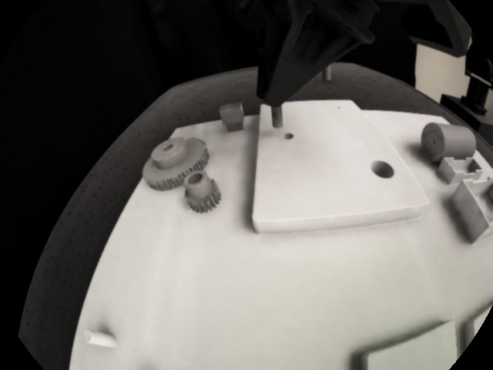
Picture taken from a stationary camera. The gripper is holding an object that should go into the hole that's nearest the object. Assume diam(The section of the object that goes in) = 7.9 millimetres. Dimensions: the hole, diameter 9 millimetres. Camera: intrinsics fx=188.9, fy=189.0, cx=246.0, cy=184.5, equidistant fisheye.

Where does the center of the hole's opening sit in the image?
(287,136)
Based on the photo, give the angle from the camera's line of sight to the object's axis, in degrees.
63
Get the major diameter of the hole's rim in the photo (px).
12
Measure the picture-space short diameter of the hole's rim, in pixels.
6
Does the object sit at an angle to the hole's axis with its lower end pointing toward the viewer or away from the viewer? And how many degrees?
0°
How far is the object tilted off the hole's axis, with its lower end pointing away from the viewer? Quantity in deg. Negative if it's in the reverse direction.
0
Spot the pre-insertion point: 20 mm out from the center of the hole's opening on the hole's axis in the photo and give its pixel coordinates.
(285,112)
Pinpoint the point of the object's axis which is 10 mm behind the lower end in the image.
(276,114)
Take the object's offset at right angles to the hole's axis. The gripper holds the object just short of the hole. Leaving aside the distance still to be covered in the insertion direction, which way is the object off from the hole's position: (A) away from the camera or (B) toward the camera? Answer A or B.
A
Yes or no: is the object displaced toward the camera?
No
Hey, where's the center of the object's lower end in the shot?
(277,125)
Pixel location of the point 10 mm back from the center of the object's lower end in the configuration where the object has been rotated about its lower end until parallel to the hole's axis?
(276,114)
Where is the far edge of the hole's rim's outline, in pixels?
(287,133)
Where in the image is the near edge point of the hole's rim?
(288,139)
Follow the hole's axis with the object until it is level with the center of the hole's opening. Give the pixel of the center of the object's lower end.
(278,134)
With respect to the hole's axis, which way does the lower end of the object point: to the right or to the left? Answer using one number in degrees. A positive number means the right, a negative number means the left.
-2
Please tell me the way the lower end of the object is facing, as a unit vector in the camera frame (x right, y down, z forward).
[0.15, 0.71, 0.69]
